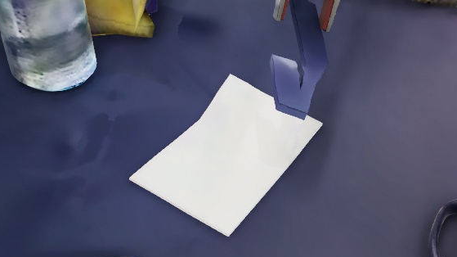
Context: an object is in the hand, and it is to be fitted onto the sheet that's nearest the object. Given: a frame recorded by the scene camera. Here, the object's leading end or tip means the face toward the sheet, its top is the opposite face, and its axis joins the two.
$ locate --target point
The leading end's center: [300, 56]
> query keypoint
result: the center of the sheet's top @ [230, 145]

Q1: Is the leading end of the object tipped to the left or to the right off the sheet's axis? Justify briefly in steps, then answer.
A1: Leading end at [300, 56]
10 mm back along its center line: [304, 45]
If it were straight, that would be at [301, 45]
The difference has a component of 3.0 px to the right
At about 1.33 px/mm, that's 3.0 / 1.33 = 2.3 mm
Its top leans asin(2.3 / 10) = 13° that way, so its leading end points to the left
=> Left
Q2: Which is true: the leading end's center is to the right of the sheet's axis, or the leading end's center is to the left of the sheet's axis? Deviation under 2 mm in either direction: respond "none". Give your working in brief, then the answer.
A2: Leading end at [300, 56], sheet at [230, 145]
Gap along the axis ≈ 89.7 mm
Pushed straight on, it lands at [289, 142]
Its miss has a component of 58.1 px to the right
Scale that way ≈ 1.17 px/mm
Offset = 58.1 / 1.17 = 49.7 mm
=> Right
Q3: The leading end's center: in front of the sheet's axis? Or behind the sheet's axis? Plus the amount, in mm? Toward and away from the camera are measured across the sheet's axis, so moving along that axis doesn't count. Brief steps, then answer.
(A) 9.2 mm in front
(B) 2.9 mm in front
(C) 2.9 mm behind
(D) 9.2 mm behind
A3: Leading end at [300, 56], sheet at [230, 145]
Gap along the axis ≈ 89.7 mm
Pushed straight on, it lands at [289, 142]
Its miss has a component of 7.3 px away from the viewer
Scale that way ≈ 0.79 px/mm
Offset = 7.3 / 0.79 = 9.2 mm
=> D
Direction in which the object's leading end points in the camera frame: [-0.27, 0.67, 0.70]
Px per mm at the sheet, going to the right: 1.2
